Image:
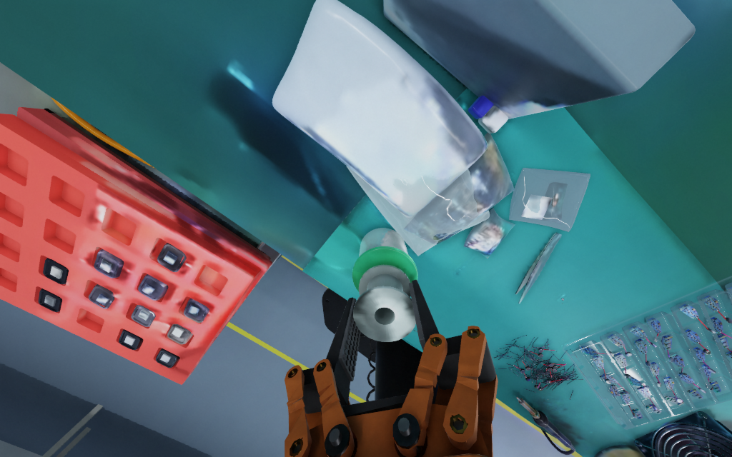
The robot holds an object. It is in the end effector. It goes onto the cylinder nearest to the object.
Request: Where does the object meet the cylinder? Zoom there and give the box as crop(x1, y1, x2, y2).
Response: crop(320, 200, 440, 320)
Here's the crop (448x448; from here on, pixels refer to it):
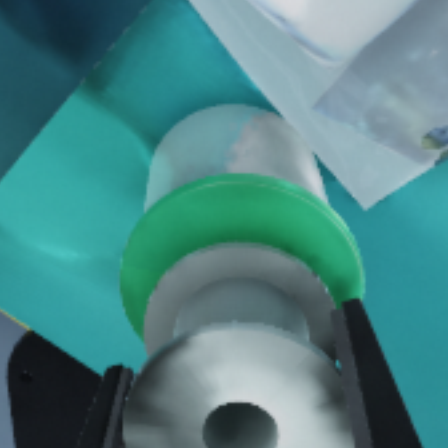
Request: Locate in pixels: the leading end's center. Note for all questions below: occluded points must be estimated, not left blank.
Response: (241, 330)
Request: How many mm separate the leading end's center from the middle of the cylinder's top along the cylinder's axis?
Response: 10.0 mm
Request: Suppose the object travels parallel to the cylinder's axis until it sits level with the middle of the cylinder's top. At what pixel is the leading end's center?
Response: (240, 306)
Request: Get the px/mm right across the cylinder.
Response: 3.8
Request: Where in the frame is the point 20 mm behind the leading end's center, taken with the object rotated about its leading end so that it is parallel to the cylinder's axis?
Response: (242, 384)
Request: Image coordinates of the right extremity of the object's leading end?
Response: (339, 330)
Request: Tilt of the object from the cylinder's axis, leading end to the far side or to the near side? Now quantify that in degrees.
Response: 6° to the far side
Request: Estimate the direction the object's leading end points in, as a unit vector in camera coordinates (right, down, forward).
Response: [0.09, -0.28, 0.96]
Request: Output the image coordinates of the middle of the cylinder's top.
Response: (240, 289)
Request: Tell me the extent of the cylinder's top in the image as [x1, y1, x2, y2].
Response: [119, 180, 365, 387]
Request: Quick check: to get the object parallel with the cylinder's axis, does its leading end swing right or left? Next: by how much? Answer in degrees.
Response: 1° left
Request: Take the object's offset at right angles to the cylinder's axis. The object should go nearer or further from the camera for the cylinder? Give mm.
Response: Nearer, 5.3 mm.
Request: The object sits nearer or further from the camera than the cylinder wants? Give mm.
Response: Further, 5.3 mm.
